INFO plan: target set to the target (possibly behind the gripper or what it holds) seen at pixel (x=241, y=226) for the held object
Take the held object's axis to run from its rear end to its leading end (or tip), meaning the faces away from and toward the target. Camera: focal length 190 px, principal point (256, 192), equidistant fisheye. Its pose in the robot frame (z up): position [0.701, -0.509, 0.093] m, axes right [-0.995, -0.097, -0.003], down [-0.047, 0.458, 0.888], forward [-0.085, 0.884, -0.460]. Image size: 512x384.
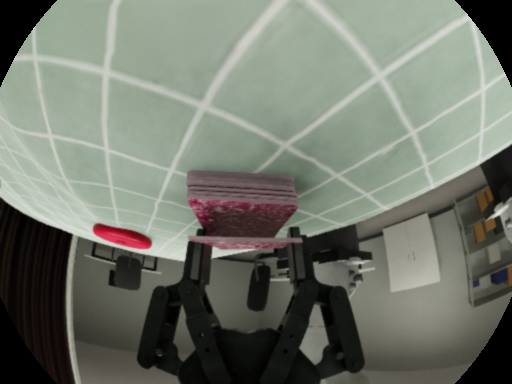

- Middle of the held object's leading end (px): (248, 241)
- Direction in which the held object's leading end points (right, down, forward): [-0.01, -0.94, 0.33]
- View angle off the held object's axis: 86°
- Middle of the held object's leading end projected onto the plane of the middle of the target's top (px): (248, 228)
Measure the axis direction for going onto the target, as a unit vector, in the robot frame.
[0.00, 0.00, -1.00]
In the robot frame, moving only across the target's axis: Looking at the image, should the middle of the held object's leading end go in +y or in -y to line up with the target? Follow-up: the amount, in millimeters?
Can't tell exactly from this view: probably between 9.0 mm -y and 2.0 mm +y. A closer look or another angle would help.
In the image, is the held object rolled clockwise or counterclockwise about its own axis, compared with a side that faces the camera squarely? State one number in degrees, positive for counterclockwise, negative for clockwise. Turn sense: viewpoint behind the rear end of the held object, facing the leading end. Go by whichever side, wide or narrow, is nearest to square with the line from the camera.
4
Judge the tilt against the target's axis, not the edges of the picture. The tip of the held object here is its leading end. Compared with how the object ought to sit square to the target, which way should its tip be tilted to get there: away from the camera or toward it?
Away from the camera
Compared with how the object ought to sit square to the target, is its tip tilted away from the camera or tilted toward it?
Toward it
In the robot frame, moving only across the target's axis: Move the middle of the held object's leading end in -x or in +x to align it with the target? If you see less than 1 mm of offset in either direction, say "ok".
+x
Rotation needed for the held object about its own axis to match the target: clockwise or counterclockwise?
Clockwise
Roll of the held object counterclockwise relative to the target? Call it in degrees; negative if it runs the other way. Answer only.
7
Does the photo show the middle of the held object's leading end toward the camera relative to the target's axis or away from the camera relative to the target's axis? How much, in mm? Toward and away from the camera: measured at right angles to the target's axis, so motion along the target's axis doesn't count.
Hard to tell from this view: probably between 4.0 mm toward and 6.0 mm away. I'd look again from closer, or from another side.
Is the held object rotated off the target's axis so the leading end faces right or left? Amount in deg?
1° left
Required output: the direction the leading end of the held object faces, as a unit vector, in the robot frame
[0.03, -0.14, -0.99]
